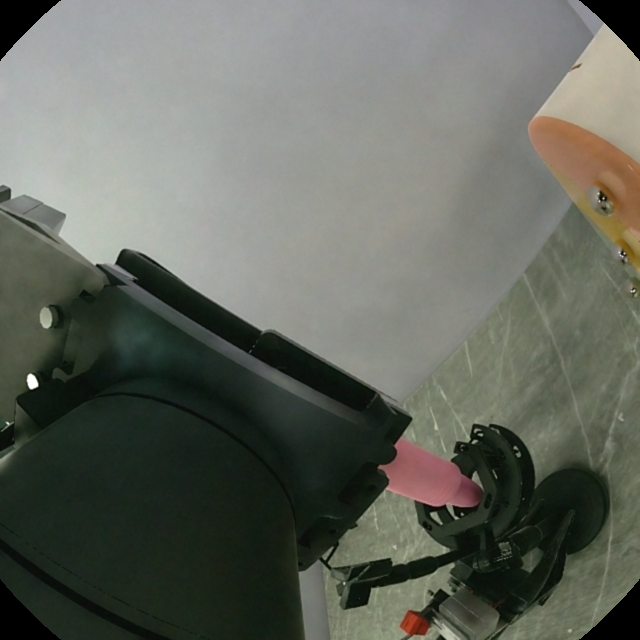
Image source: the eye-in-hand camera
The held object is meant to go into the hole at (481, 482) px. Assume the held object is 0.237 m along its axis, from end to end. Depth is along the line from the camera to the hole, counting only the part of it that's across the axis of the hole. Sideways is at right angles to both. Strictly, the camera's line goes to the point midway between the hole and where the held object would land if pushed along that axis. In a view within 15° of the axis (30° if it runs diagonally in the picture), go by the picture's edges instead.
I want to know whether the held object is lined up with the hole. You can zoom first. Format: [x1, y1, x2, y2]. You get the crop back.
[370, 400, 540, 570]
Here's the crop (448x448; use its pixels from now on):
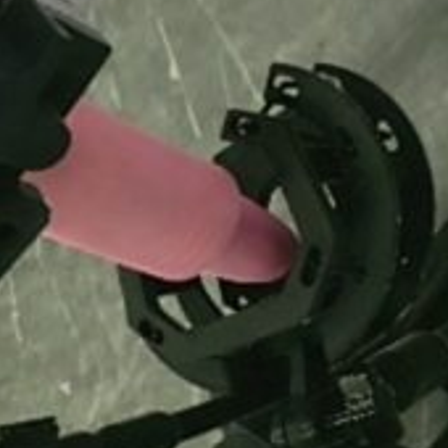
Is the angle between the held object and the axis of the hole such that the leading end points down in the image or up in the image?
down
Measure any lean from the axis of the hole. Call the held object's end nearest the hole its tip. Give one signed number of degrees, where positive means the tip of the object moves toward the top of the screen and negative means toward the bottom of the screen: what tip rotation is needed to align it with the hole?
22
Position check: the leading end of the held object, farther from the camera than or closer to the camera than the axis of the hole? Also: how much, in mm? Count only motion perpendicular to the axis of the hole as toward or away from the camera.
closer, 11.9 mm
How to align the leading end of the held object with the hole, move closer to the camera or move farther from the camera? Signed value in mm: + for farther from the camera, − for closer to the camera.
11.9
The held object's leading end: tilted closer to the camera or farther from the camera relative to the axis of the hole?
closer
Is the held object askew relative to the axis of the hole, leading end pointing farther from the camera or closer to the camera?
closer
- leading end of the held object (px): [277, 254]
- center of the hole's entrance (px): [293, 218]
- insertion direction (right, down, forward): [0.90, 0.27, 0.33]
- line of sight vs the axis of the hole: 34°
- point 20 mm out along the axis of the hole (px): [256, 225]
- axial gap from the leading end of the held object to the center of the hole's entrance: 27.9 mm
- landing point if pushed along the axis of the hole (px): [327, 241]
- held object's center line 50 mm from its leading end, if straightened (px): [156, 280]
